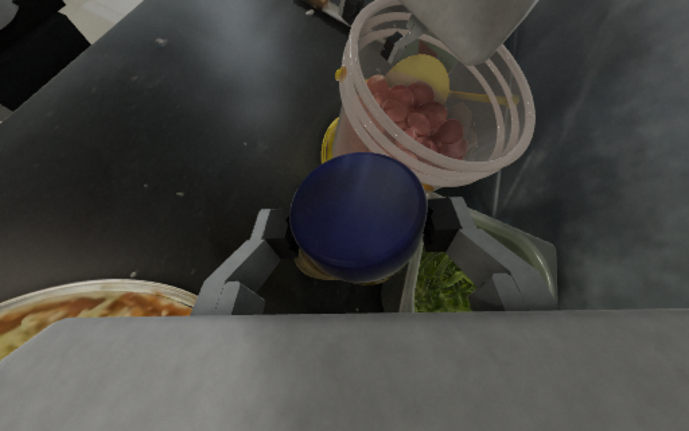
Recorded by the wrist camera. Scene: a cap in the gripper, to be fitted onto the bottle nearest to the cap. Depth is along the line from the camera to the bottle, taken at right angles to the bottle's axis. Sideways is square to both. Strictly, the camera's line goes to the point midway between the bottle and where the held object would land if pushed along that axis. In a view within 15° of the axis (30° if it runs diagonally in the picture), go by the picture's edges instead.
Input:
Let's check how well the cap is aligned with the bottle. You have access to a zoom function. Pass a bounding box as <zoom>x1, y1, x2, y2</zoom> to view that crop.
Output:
<zoom>170, 130, 450, 410</zoom>
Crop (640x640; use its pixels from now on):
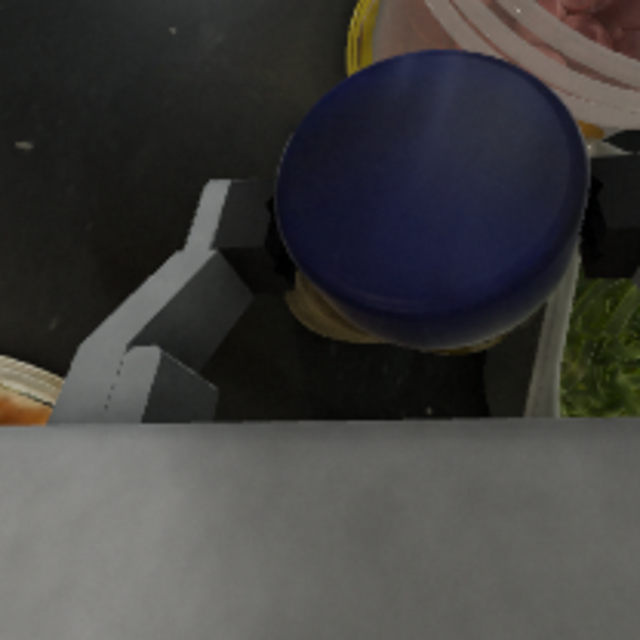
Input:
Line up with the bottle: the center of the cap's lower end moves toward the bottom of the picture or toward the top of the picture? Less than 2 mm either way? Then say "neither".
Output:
Down
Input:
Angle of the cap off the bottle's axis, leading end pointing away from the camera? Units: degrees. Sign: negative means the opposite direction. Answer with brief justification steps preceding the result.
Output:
Leading end at [435, 211]
20 mm back along its center line: [421, 158]
If it were straight, that would be at [471, 185]
The difference has a component of 24.4 px nearer to the camera
At about 5.19 px/mm, that's 24.4 / 5.19 = 4.7 mm
Its rear end leans asin(4.7 / 20) = 14° that way, so its leading end points further from the camera
Final answer: 14
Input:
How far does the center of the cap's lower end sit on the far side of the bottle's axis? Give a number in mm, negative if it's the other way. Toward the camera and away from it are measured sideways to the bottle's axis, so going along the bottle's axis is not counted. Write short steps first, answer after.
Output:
Leading end at [435, 211], bottle at [474, 241]
Gap along the axis ≈ 23.5 mm
Pushed straight on, it lands at [406, 232]
Its miss has a component of 55.3 px nearer to the camera
Scale that way ≈ 3.57 px/mm
Offset = 55.3 / 3.57 = 15.5 mm
Final answer: -15.5
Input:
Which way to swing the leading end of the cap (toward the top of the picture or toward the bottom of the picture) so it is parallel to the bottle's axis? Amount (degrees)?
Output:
Up, 25 degrees
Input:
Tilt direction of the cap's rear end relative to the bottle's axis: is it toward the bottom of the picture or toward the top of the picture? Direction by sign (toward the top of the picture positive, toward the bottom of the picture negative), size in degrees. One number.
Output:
25
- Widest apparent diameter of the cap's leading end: 274 px
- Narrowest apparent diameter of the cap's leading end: 242 px
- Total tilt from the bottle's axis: 29 degrees
